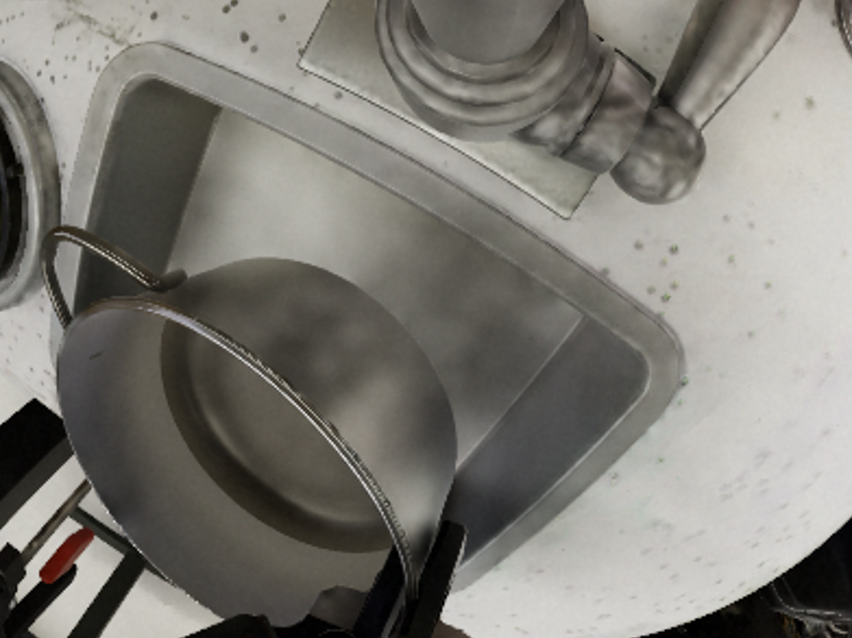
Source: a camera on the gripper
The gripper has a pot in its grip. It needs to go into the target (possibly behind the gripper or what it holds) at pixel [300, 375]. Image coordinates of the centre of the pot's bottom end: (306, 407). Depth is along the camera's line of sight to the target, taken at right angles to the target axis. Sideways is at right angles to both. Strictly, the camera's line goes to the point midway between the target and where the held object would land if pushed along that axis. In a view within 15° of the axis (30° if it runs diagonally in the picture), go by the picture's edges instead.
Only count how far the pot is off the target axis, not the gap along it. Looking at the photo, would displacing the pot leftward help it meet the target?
Yes
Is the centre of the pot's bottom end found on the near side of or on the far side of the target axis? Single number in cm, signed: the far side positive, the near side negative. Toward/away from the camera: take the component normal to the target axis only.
0.0
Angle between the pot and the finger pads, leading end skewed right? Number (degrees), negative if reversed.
2
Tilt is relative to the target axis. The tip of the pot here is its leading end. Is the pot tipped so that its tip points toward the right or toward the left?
Its tip points toward the right.
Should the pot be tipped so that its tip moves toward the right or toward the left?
Its tip should move toward the left.
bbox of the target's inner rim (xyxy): [65, 65, 665, 587]
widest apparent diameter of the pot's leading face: 281 px
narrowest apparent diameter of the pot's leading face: 200 px
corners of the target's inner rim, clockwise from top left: (129, 65), (665, 370), (434, 587), (65, 373)
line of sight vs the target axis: 37°
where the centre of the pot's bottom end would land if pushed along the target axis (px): (318, 387)
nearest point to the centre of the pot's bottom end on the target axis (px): (287, 394)
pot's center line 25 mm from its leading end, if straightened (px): (282, 449)
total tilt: 12°
